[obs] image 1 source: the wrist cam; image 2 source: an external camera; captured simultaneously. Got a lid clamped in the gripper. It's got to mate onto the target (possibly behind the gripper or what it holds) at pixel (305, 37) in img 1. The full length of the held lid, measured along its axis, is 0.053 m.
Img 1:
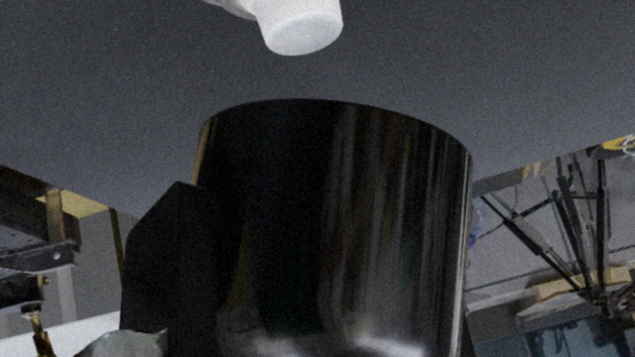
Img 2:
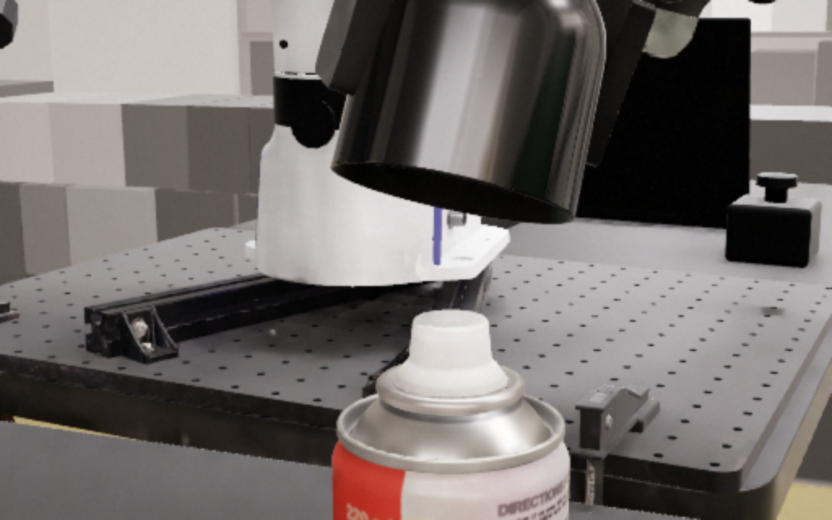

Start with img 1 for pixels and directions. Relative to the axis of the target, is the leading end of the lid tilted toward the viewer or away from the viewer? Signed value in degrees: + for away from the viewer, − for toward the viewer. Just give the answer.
+3
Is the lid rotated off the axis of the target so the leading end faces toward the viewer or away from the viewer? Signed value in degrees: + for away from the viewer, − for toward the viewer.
+3
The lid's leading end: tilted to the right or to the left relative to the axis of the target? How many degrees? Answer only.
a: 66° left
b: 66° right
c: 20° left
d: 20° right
d
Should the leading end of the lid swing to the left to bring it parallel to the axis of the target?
Yes
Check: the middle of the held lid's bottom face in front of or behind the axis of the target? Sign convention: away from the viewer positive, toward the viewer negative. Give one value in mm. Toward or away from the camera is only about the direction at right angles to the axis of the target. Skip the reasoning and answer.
-0.2
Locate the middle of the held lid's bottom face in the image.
[335, 157]
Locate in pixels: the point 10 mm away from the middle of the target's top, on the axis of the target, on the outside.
[316, 80]
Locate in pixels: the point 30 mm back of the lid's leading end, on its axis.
[316, 311]
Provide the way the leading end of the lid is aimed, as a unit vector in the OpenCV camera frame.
[0.12, -0.94, 0.32]
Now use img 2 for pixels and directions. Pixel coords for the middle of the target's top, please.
[450, 317]
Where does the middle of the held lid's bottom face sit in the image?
[451, 195]
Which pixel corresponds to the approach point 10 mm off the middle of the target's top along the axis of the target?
[450, 272]
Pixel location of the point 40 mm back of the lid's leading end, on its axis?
[490, 14]
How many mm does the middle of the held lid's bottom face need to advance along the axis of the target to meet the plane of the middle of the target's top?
26.8 mm
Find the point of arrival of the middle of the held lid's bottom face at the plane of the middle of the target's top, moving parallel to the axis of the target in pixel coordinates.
[451, 317]
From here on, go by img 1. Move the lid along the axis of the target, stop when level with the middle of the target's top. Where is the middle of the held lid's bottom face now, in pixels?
[303, 37]
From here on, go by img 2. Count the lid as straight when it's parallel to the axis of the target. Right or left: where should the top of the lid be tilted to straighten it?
left
